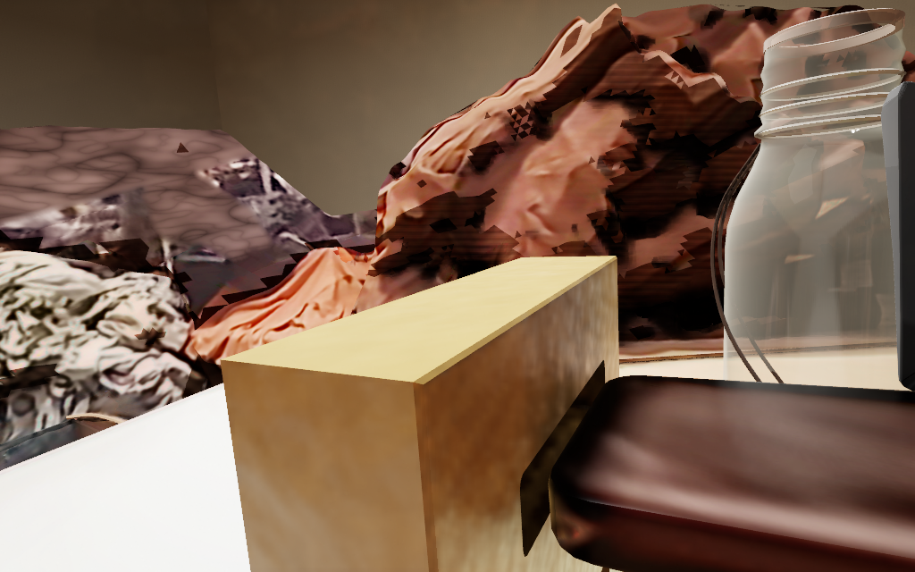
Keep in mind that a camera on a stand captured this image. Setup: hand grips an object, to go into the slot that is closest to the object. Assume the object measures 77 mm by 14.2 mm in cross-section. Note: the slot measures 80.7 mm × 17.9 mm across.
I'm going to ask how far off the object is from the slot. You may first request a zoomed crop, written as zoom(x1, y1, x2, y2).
zoom(345, 2, 915, 572)
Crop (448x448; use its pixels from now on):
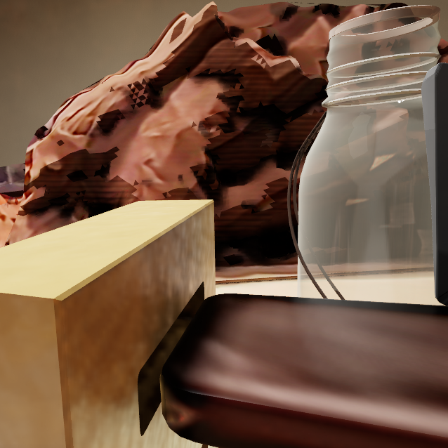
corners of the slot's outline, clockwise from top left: (204, 279), (205, 319), (140, 440), (137, 374)
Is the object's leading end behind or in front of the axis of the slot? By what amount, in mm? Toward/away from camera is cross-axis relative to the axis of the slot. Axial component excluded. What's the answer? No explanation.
behind, 1.4 mm
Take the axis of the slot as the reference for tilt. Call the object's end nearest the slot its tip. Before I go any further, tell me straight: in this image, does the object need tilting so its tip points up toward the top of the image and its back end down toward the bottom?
Yes
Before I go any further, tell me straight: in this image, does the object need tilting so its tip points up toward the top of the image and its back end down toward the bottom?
Yes
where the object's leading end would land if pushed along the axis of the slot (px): (180, 344)
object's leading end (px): (186, 345)
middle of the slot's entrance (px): (180, 339)
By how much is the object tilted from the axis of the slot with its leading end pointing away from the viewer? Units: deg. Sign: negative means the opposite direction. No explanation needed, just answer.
1
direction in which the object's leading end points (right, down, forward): [-0.89, 0.02, 0.46]
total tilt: 2°
